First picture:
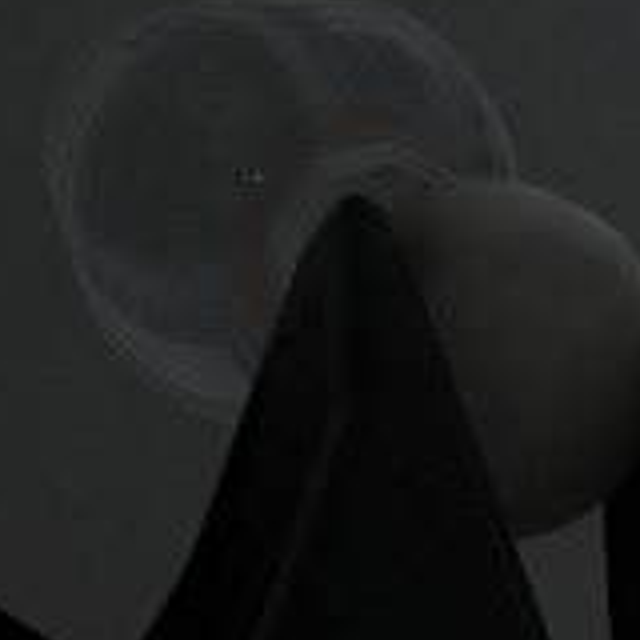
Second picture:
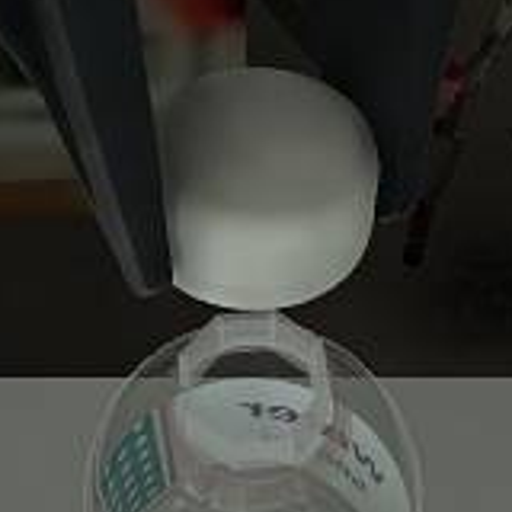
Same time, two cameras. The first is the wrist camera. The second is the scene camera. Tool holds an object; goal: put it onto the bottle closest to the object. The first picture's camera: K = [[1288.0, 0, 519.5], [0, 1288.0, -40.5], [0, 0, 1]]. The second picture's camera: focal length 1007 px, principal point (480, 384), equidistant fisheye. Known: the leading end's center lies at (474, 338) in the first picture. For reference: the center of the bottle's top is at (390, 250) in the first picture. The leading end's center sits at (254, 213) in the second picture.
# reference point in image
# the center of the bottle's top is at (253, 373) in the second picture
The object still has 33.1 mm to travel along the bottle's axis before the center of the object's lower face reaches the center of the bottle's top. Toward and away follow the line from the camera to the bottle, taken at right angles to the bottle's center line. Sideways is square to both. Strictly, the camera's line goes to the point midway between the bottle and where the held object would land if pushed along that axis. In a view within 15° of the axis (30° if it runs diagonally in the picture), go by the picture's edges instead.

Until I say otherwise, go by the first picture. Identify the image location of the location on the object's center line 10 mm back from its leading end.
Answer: (512, 365)
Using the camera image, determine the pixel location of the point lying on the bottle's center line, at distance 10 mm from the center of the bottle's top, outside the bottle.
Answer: (416, 263)
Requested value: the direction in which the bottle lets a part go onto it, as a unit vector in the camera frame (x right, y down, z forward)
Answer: [-0.37, 0.06, 0.93]
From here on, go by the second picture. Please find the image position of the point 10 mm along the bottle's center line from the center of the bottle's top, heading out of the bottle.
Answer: (254, 337)
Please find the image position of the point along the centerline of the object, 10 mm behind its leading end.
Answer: (258, 156)
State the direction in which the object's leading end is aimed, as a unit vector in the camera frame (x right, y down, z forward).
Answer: [-0.22, 0.51, 0.83]
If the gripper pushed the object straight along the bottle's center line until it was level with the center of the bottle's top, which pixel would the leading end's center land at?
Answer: (250, 354)
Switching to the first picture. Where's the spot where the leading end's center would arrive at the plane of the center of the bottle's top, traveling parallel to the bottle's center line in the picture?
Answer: (374, 276)
